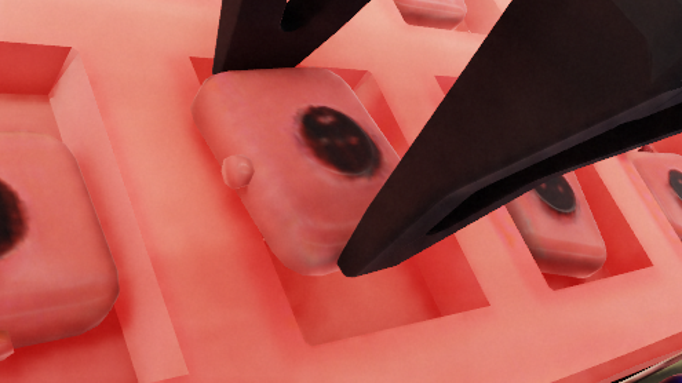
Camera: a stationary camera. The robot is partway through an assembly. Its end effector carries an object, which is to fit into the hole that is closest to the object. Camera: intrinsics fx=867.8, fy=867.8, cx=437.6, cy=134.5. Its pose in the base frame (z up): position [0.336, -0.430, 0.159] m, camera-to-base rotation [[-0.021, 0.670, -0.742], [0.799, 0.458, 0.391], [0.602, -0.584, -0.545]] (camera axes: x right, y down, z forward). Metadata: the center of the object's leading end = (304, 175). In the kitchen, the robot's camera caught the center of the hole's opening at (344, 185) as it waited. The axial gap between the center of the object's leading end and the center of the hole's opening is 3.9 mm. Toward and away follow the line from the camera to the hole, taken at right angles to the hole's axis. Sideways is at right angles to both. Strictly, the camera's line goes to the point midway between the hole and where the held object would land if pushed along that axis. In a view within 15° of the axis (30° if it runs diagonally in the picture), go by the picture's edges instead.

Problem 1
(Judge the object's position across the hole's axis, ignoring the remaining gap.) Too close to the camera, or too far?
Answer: Too close.

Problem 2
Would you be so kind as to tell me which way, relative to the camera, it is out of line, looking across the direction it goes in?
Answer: Toward the camera

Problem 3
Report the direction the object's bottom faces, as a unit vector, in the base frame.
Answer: [0.05, 0.07, -1.00]

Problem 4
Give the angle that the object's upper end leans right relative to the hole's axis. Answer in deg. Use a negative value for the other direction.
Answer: -5

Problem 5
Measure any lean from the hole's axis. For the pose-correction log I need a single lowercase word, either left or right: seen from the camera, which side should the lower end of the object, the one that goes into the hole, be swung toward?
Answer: left

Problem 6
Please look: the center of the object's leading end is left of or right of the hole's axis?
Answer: Left

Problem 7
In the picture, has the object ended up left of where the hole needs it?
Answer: Yes

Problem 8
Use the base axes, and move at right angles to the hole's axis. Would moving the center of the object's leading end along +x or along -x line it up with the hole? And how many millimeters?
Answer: -x, 6.7 mm

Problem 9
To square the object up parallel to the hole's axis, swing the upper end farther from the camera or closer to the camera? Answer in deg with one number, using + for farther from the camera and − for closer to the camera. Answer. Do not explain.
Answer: -1

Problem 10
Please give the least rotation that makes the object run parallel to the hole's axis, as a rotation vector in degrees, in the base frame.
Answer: [-4, 3, 0]

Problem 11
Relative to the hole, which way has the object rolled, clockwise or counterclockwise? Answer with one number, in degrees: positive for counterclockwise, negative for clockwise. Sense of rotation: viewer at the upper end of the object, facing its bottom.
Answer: 7

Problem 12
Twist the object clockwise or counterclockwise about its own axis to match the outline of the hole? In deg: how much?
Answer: Clockwise, 7 degrees
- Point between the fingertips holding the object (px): (299, 169)
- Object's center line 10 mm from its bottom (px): (331, 140)
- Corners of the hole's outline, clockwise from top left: (187, 55), (371, 70), (491, 306), (306, 348)
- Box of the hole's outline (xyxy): [187, 55, 491, 348]
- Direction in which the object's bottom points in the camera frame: [-0.55, 0.65, 0.53]
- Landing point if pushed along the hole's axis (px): (294, 186)
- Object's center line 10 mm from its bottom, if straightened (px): (334, 143)
